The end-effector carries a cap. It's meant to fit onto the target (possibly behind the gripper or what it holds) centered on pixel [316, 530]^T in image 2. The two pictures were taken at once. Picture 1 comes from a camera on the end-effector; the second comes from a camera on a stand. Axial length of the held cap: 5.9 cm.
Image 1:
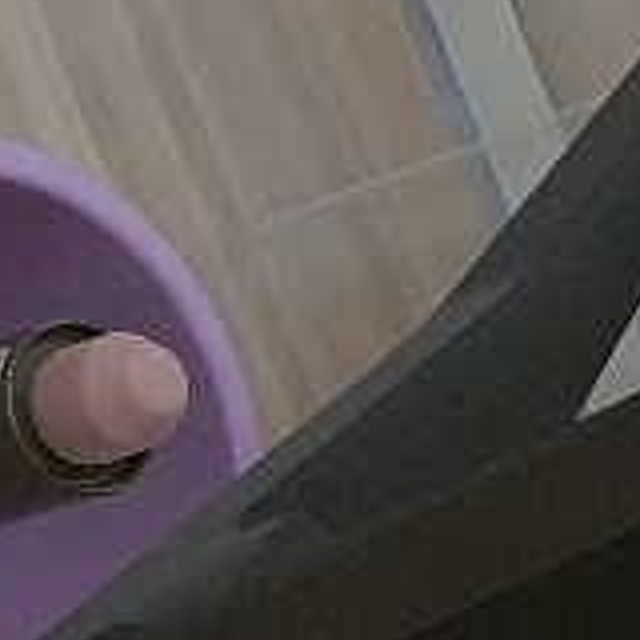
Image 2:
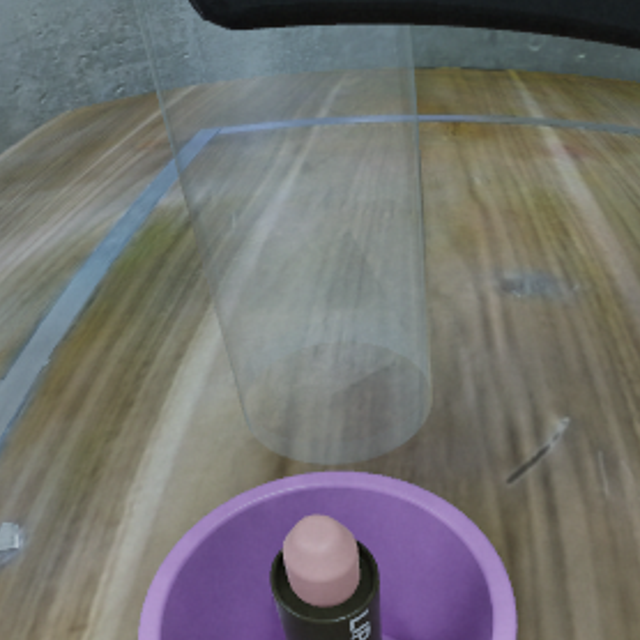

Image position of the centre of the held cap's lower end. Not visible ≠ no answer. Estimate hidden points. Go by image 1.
(317, 334)

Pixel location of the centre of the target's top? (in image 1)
(163, 379)

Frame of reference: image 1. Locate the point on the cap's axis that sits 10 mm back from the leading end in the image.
(414, 302)

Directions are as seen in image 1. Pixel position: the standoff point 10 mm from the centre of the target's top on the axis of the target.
(247, 352)

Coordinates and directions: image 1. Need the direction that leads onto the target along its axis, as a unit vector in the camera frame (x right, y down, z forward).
[-0.83, 0.28, 0.49]

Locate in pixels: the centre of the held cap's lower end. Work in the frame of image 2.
(336, 396)

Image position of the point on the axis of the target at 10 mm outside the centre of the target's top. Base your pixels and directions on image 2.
(307, 476)

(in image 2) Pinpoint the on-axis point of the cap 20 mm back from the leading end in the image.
(305, 217)

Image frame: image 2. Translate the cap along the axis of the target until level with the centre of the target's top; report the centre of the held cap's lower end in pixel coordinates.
(351, 532)

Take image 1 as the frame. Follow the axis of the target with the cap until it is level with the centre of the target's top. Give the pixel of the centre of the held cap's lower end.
(124, 395)

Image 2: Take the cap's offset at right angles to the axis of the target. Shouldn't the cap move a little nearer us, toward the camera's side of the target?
No
